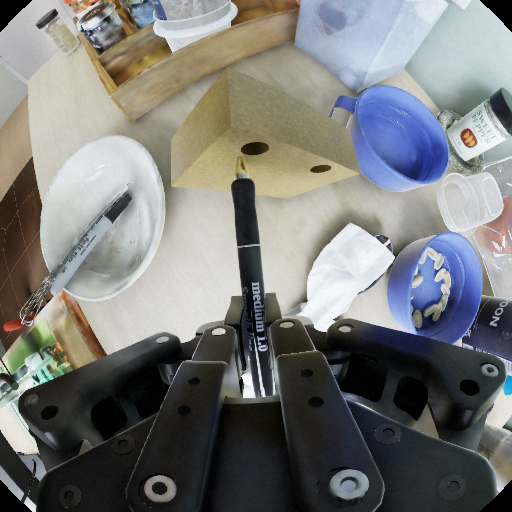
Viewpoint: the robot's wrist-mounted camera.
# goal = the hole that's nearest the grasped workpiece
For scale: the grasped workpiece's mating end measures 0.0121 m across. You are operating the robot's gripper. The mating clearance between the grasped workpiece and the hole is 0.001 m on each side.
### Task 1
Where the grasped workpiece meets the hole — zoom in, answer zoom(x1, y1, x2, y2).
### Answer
zoom(200, 110, 310, 220)
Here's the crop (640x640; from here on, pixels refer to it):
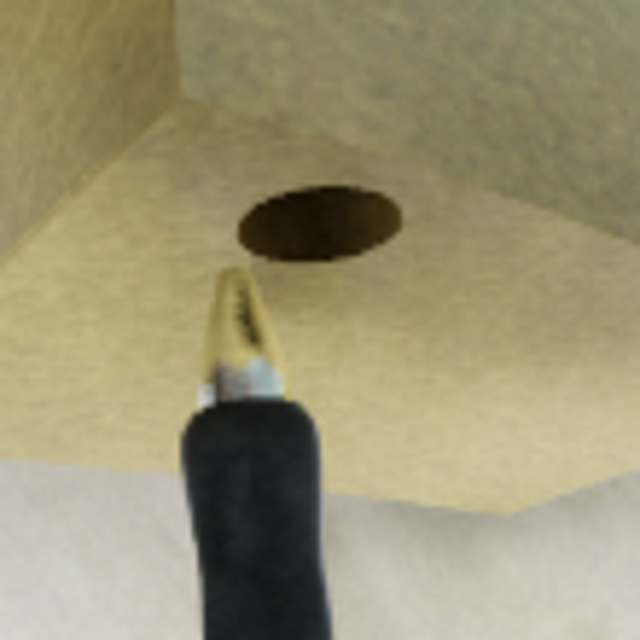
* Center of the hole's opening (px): (319, 226)
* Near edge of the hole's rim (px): (318, 187)
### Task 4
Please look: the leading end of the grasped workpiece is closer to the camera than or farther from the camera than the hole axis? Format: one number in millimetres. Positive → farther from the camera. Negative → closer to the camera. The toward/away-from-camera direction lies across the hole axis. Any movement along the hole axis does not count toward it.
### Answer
6.7
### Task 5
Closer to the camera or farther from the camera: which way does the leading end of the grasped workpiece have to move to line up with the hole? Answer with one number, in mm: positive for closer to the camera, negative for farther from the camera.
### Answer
6.7
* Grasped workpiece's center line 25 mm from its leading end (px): (258, 539)
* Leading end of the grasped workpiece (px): (234, 271)
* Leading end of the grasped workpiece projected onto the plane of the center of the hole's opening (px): (233, 269)
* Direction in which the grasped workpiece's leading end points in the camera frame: [-0.10, -1.00, 0.01]
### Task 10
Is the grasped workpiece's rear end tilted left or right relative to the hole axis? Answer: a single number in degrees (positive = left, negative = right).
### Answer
0
